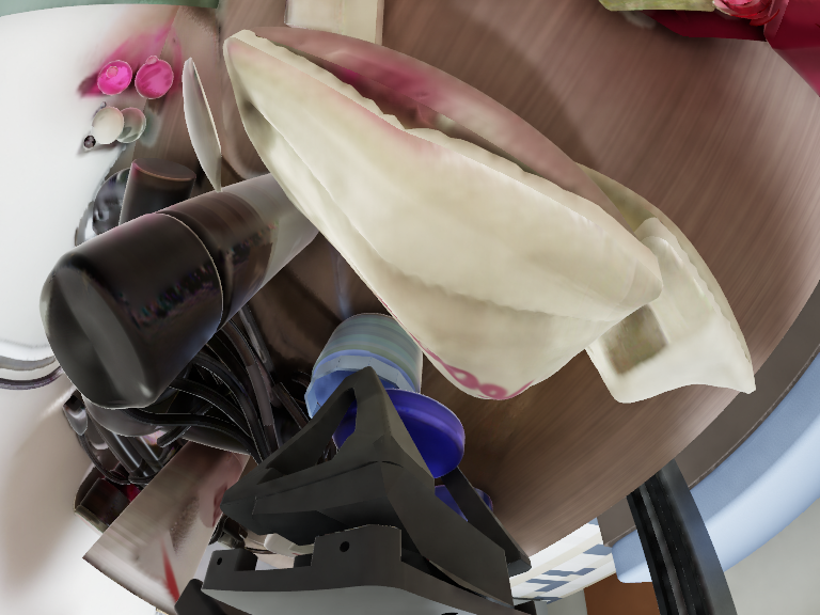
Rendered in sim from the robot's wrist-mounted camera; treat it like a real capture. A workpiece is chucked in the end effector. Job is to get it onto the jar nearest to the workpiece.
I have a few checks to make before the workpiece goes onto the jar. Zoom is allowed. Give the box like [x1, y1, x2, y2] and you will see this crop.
[240, 240, 580, 580]
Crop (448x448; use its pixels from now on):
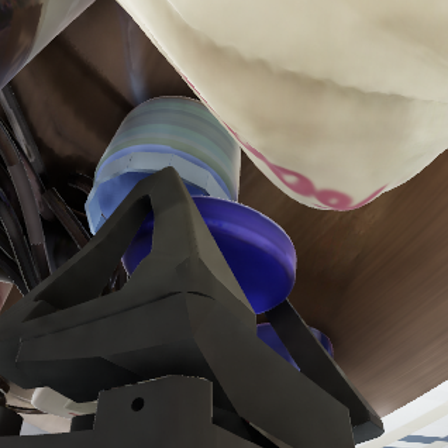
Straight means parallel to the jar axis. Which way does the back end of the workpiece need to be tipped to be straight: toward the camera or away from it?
The back end needs to be tipped toward the camera.
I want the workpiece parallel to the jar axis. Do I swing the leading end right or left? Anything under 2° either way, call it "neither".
neither
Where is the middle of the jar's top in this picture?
(155, 225)
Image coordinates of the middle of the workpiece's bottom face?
(212, 248)
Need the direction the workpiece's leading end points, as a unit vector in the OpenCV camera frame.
[0.14, -0.55, 0.82]
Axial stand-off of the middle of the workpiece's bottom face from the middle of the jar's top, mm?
6.7 mm
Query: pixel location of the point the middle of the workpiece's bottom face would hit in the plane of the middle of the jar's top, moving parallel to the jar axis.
(214, 235)
